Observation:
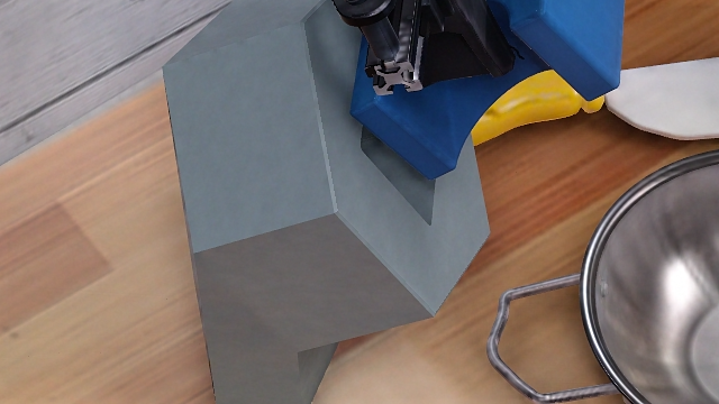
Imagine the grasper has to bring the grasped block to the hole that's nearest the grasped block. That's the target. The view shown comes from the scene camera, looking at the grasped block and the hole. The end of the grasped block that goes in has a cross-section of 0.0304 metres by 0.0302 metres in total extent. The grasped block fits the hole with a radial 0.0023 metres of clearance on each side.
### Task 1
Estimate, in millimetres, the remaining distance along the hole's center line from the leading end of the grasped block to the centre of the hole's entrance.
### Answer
3 mm
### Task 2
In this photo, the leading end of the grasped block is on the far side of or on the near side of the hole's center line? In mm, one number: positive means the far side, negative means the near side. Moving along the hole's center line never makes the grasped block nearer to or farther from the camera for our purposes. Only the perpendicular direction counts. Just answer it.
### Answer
-5
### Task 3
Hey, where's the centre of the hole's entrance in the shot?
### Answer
(401, 132)
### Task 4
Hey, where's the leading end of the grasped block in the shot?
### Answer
(395, 104)
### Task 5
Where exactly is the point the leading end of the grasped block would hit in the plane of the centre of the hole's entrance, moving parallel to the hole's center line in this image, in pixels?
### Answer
(383, 107)
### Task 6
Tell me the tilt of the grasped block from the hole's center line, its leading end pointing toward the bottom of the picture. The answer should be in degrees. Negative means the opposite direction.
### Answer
8
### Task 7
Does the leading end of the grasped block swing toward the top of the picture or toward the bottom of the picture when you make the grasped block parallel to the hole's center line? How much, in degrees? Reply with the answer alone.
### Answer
up, 8°
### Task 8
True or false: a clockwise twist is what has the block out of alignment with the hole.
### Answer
True
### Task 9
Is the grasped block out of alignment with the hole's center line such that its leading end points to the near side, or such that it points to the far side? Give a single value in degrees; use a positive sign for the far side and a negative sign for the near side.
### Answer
8
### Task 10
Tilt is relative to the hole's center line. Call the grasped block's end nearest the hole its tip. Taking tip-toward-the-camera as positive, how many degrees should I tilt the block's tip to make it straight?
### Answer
8 degrees
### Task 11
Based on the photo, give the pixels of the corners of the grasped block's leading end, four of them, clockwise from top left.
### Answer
(361, 25), (441, 92), (428, 184), (346, 116)
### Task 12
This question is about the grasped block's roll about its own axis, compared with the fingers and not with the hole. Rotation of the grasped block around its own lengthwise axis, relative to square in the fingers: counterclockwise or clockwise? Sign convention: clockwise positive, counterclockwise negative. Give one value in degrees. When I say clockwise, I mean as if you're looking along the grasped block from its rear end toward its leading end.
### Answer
2
